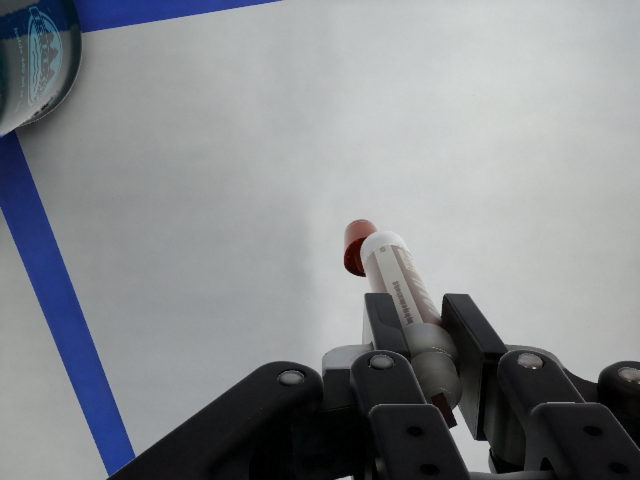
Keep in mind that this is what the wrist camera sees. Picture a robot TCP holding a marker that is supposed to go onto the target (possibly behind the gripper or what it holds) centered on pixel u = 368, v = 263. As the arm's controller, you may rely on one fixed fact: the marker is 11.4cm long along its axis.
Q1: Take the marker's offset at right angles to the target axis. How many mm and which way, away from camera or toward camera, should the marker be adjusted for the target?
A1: 7.6 mm away from the camera.

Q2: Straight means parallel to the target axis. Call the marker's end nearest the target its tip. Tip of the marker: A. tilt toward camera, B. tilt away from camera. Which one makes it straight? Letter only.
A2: A

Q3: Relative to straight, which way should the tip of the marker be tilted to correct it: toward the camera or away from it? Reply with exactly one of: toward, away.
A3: toward

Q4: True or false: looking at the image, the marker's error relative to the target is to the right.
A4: True

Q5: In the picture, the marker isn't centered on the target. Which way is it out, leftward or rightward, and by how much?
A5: Rightward, 7.0 mm
